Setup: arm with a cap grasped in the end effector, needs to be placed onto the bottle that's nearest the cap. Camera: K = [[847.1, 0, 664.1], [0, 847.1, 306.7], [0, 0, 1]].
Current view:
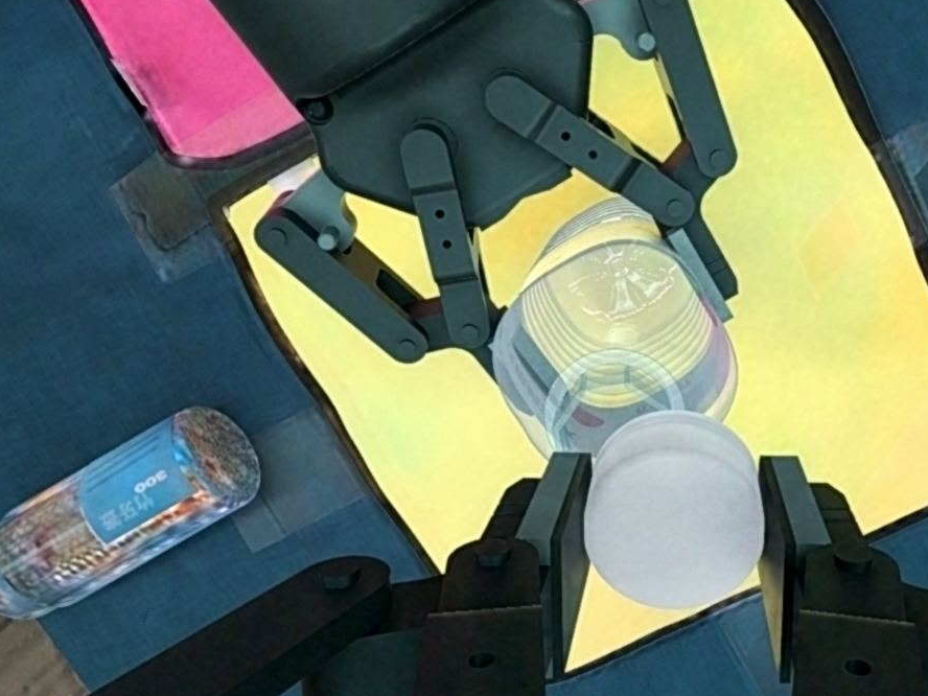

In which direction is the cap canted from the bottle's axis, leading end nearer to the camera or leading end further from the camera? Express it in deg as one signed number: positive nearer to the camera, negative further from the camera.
6

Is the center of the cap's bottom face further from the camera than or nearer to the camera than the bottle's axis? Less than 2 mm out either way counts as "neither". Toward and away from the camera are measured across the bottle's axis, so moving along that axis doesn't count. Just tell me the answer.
Further

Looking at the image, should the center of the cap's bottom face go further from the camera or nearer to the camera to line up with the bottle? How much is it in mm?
3.1 mm nearer

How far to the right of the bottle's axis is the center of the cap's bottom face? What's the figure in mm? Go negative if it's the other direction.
11.5

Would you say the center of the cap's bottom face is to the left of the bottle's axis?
No

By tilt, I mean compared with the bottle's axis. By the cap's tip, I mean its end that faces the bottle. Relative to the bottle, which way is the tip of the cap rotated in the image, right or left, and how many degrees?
Right, 4 degrees

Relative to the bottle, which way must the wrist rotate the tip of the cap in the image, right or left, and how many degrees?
Left, 4 degrees
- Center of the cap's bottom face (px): (674, 486)
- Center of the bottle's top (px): (614, 442)
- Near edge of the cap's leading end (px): (671, 409)
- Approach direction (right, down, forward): [-0.04, -0.21, 0.98]
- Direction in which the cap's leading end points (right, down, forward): [0.02, -0.31, 0.95]
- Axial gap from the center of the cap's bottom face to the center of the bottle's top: 16.2 mm
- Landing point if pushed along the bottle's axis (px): (670, 453)
